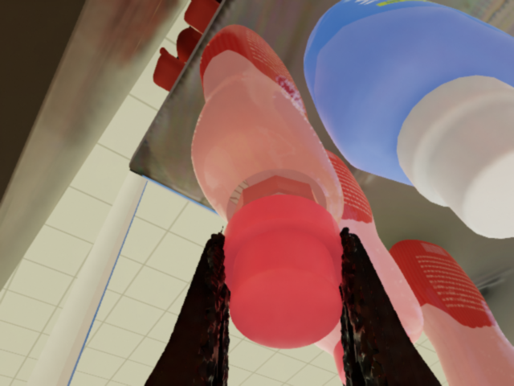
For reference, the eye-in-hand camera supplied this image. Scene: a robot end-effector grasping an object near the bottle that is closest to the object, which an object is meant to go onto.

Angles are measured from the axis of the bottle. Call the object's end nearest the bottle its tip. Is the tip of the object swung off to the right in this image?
Yes.

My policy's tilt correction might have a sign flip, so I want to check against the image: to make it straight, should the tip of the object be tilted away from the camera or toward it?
The tip should be tilted toward the camera.

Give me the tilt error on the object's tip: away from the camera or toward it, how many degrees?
Away from the camera, 5°
